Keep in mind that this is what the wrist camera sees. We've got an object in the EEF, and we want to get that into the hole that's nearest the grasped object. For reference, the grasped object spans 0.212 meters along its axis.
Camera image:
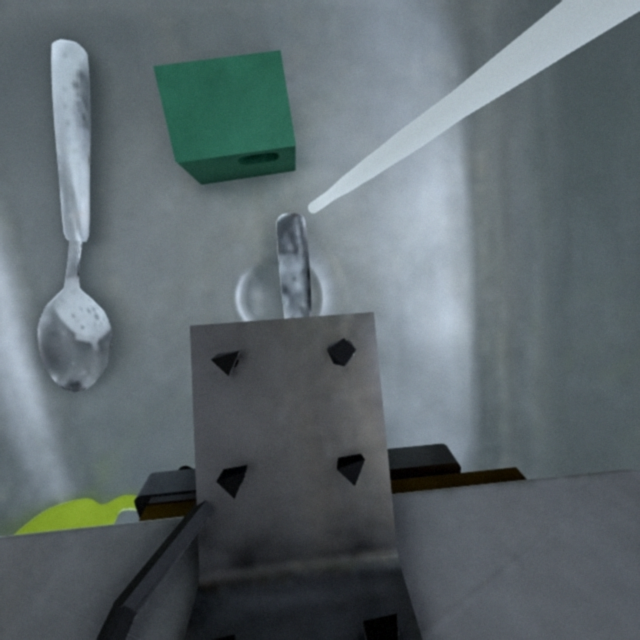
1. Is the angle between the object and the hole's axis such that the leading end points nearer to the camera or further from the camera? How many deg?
Further, 9°

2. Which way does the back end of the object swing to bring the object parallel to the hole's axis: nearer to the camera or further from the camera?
Further

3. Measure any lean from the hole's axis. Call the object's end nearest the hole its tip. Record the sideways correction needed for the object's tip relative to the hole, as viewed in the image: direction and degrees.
Left, 6°

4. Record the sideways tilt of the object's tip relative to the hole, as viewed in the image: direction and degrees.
Right, 6°

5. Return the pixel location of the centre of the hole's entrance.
(258, 158)

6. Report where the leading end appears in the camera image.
(290, 214)

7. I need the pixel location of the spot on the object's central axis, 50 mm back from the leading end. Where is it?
(297, 307)

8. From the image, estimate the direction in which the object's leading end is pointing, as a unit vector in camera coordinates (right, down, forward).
[-0.07, -1.00, -0.01]

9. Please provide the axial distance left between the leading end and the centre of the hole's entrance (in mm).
29 mm

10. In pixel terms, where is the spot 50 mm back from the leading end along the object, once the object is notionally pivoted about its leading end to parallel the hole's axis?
(306, 305)

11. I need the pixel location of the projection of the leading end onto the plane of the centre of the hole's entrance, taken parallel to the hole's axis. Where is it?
(280, 155)

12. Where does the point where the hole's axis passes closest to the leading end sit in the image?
(269, 217)
